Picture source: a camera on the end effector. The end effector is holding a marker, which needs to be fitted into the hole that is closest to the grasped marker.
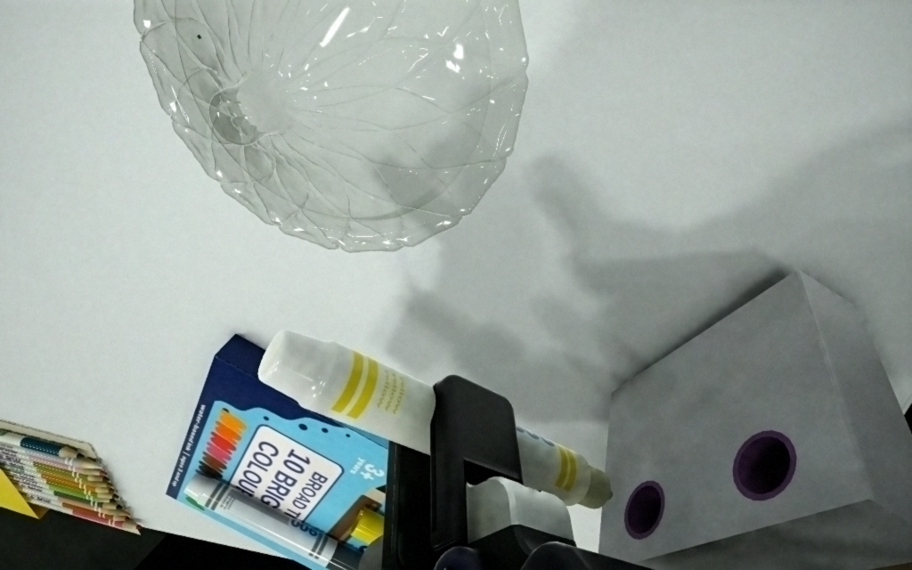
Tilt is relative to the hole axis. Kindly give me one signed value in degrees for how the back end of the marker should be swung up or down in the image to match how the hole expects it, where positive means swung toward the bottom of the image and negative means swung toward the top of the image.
-4°

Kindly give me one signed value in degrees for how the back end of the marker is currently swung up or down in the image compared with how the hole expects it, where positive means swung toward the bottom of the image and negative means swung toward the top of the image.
+4°

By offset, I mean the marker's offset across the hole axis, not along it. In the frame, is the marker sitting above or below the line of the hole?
Below

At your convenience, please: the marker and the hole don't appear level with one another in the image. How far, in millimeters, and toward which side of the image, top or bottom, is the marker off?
Toward the bottom, 1 mm

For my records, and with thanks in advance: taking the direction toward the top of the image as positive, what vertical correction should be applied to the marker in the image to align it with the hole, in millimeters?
+1 mm

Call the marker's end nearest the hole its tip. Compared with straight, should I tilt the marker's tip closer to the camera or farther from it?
Closer to the camera.
